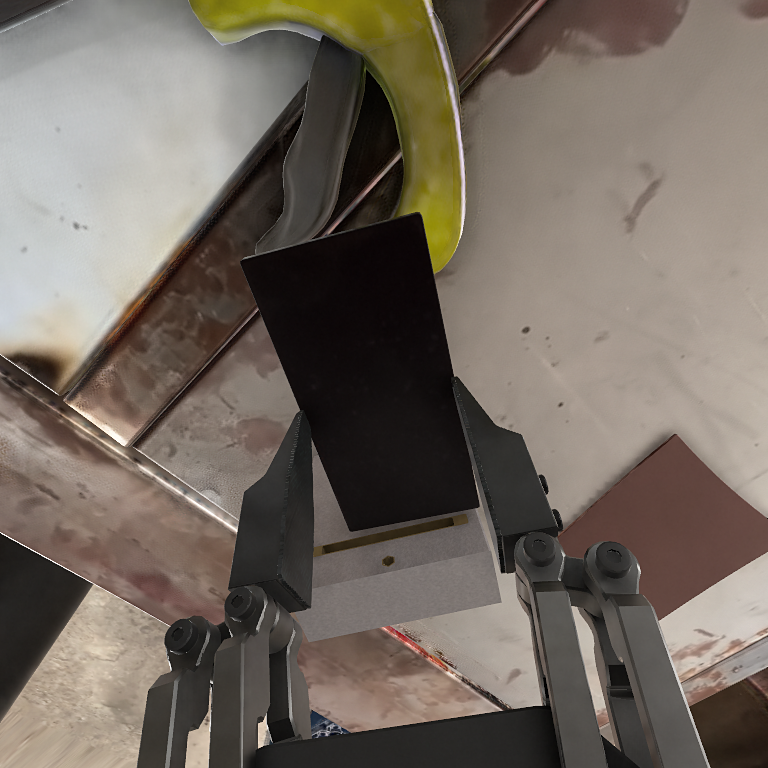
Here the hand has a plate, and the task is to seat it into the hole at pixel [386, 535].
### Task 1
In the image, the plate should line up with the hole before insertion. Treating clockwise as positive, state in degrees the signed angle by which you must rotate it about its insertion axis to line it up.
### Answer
-2°
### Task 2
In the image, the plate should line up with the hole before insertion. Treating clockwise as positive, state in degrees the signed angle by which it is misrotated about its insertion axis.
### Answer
+2°
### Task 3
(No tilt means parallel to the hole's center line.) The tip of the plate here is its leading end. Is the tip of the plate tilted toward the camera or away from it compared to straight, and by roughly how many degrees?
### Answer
Away from the camera, 5°
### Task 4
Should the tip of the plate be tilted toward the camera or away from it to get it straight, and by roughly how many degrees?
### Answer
Toward the camera, 5°
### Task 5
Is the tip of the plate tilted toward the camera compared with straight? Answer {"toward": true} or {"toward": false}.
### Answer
{"toward": false}
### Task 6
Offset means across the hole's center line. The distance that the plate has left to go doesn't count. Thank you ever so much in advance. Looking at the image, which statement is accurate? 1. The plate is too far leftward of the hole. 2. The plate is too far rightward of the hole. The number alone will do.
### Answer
2
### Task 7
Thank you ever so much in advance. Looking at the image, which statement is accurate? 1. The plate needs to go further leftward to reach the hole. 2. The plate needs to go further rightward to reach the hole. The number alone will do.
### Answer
1
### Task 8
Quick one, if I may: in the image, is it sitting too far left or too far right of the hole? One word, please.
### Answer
right
